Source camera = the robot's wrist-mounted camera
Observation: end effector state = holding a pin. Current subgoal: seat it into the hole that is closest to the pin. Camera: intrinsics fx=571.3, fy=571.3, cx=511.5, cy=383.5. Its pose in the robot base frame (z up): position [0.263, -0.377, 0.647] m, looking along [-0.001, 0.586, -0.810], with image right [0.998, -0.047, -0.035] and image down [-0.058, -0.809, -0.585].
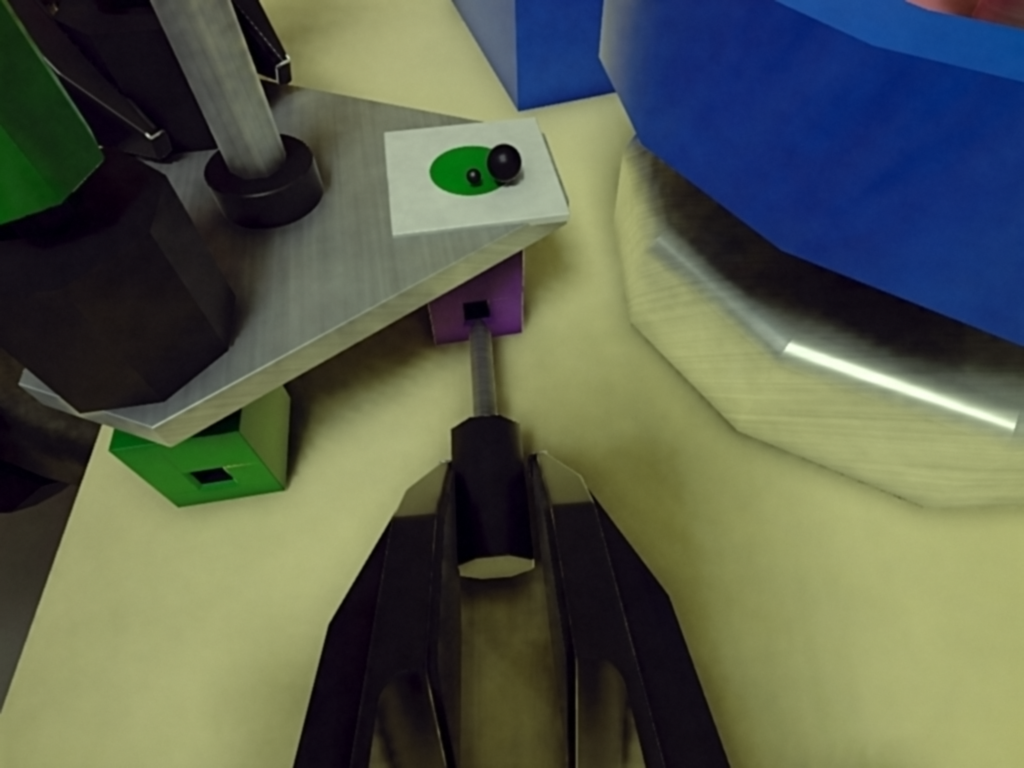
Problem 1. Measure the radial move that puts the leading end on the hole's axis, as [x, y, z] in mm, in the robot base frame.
[-0.1, 0.0, -0.2]
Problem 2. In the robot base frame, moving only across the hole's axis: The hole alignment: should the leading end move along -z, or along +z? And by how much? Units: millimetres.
-z, 0.2 mm
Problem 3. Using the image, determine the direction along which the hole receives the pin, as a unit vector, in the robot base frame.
[-0.12, 0.99, 0.02]
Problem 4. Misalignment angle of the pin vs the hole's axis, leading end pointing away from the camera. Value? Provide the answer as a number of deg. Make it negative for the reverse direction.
-2
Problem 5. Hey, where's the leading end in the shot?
[478, 320]
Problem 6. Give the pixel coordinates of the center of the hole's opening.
[477, 312]
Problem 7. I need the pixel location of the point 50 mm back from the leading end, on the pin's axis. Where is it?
[492, 530]
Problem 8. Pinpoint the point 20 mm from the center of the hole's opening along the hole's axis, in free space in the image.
[489, 380]
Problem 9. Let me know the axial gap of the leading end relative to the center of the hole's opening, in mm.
2.9 mm
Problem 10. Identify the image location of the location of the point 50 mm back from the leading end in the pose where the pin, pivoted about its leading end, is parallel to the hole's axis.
[515, 523]
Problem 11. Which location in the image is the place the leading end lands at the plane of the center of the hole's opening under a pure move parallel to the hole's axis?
[477, 311]
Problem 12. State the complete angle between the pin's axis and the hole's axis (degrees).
5°
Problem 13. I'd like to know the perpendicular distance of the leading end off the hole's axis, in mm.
0.2 mm
